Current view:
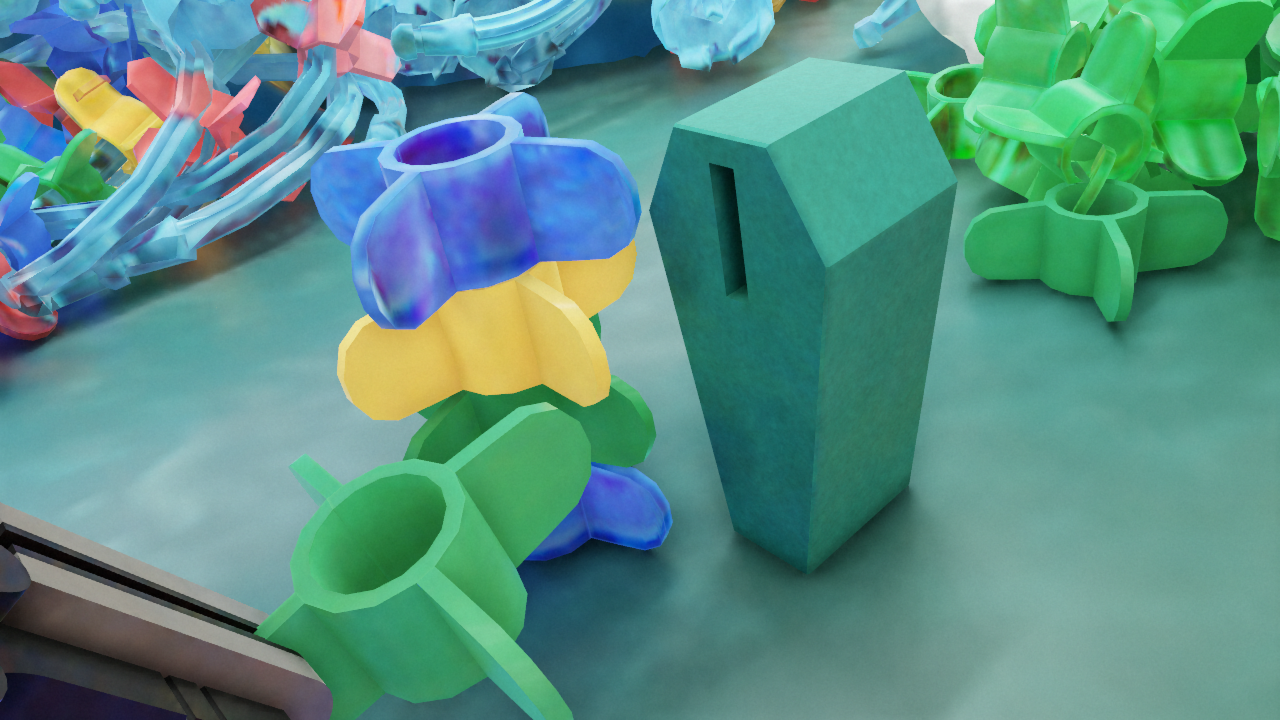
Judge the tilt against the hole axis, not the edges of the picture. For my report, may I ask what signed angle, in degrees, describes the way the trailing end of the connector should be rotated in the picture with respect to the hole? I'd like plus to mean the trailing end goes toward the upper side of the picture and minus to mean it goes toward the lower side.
+8°
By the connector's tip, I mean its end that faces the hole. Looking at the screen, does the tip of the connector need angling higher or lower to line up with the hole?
Lower
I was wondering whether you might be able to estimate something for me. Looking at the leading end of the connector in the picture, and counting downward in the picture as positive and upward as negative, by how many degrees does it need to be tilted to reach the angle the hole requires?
+8°
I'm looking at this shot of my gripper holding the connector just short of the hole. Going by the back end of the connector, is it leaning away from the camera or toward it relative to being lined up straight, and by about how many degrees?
Away from the camera, 6°
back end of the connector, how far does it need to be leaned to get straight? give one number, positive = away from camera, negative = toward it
-6°
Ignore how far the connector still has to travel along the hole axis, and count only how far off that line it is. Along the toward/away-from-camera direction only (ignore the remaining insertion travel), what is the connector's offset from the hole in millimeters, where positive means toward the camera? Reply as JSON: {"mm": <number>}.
{"mm": -8.2}
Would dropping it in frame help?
No
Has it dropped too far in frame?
Yes
